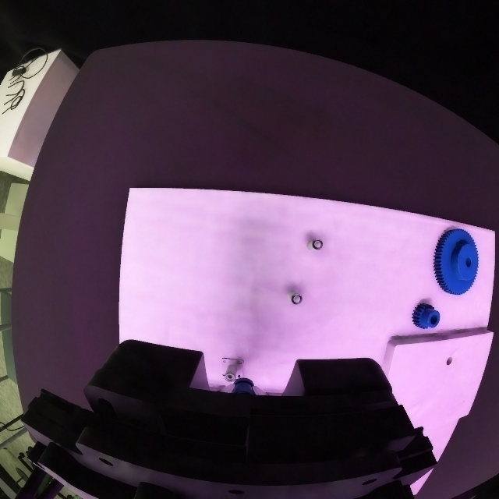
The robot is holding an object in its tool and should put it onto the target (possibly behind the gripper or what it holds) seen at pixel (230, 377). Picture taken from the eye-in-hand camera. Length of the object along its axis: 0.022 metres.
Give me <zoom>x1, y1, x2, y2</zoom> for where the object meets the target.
<zoom>190, 340, 290, 440</zoom>
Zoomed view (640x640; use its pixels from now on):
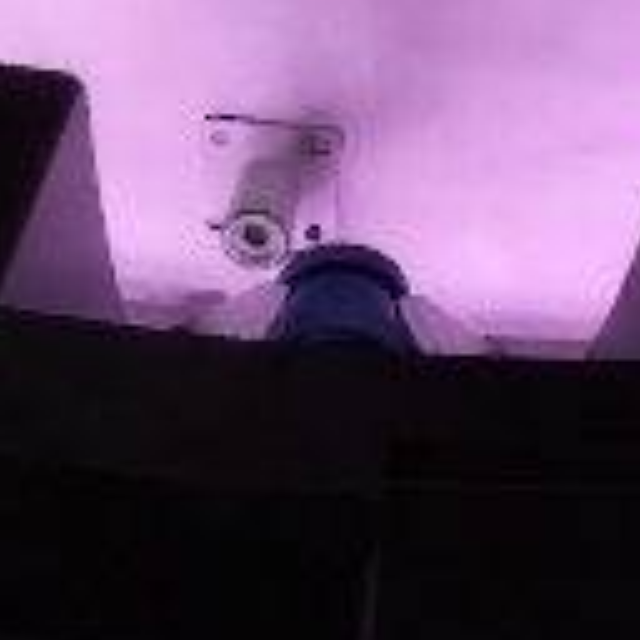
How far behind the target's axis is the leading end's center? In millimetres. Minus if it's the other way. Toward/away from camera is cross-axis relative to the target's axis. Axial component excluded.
-5
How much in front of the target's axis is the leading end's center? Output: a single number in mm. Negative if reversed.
+5
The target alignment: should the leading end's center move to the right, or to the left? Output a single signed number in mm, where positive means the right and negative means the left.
-10
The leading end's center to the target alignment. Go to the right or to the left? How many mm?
left, 10 mm
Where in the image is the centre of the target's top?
[255, 241]
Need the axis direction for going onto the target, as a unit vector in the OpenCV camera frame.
[0.03, 0.04, 1.00]
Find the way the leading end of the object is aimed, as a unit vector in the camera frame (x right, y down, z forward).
[0.02, -0.10, 1.00]
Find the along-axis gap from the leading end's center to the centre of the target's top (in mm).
17 mm
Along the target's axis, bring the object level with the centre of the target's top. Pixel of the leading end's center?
[349, 222]
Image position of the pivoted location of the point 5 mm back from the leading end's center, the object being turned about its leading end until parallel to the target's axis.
[340, 314]
